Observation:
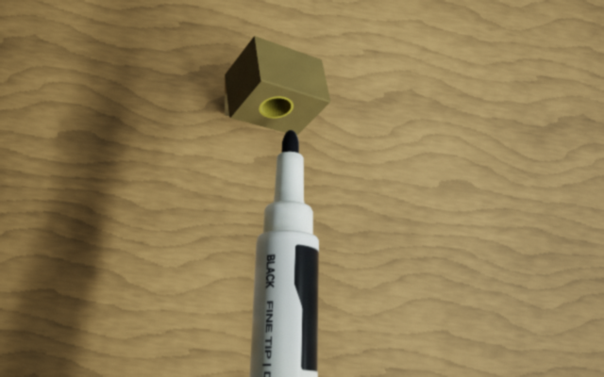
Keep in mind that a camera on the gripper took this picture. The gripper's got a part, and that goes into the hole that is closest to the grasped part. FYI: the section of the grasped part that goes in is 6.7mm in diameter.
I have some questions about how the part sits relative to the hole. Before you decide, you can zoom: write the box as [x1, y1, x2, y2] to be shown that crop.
[210, 50, 380, 220]
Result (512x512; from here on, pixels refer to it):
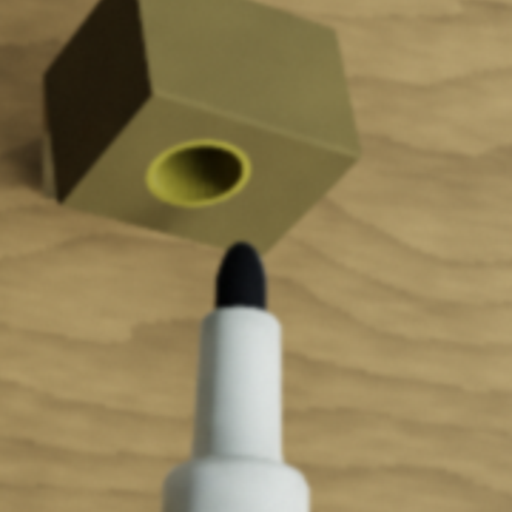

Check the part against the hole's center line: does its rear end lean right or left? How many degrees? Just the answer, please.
10° left

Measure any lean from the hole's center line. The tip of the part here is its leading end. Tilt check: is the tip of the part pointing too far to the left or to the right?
right

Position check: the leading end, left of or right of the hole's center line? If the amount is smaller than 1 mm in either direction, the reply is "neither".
right

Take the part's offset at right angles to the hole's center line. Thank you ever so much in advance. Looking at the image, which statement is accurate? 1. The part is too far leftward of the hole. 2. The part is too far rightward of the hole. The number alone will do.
2

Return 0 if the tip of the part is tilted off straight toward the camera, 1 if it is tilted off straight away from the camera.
0

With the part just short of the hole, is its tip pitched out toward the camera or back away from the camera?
Out toward the camera
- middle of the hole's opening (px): [198, 174]
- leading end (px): [242, 243]
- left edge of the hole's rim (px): [154, 181]
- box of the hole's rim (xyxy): [154, 145, 242, 201]
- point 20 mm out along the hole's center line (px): [229, 374]
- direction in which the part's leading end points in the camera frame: [0.02, -0.94, 0.34]
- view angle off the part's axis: 65°
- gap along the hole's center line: 7.2 mm
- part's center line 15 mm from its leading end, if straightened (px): [268, 397]
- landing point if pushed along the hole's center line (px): [230, 173]
